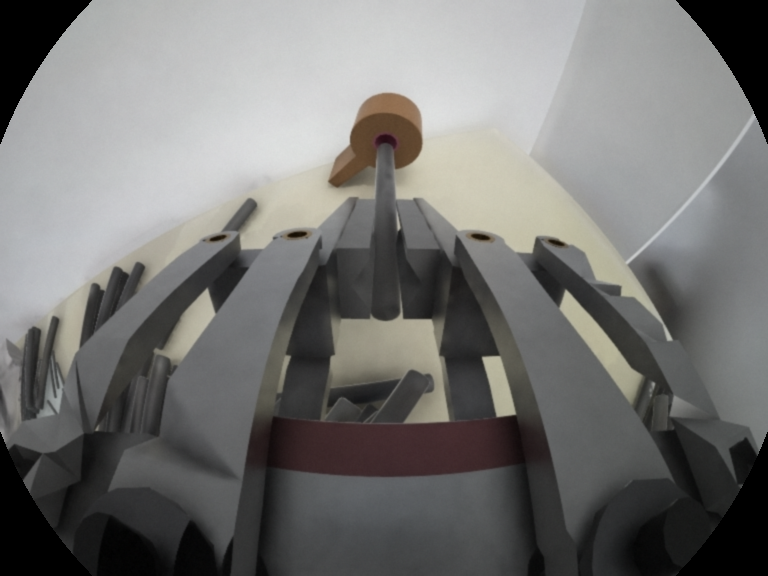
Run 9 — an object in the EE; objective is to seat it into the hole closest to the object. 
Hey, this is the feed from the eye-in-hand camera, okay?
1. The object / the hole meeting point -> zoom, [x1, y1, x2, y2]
[340, 110, 440, 210]
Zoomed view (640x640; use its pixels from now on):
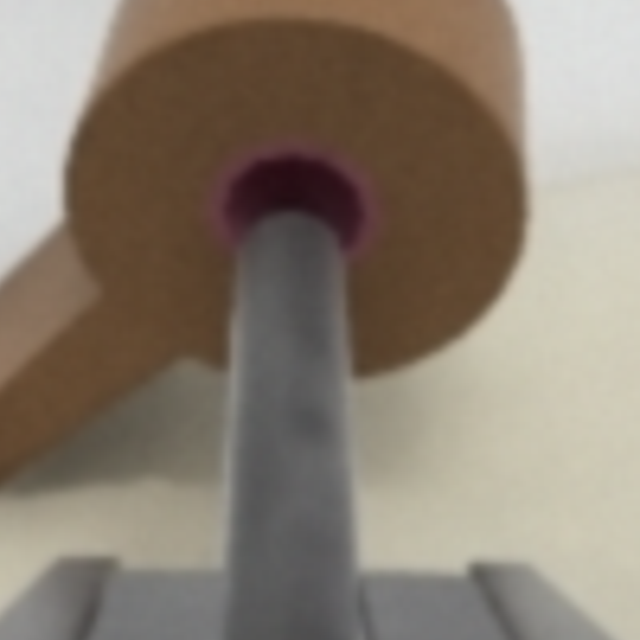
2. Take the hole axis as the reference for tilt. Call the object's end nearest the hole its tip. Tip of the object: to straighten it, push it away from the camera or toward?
Toward
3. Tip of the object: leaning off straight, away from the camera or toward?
Away
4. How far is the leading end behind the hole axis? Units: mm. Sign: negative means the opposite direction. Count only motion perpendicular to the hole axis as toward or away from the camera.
0.2
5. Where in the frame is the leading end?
(289, 251)
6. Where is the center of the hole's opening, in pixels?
(294, 212)
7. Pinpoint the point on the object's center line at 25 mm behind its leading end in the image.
(290, 356)
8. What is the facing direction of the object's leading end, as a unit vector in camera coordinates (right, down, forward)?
[0.00, -0.79, 0.61]
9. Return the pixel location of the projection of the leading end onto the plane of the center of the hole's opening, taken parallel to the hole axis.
(295, 214)
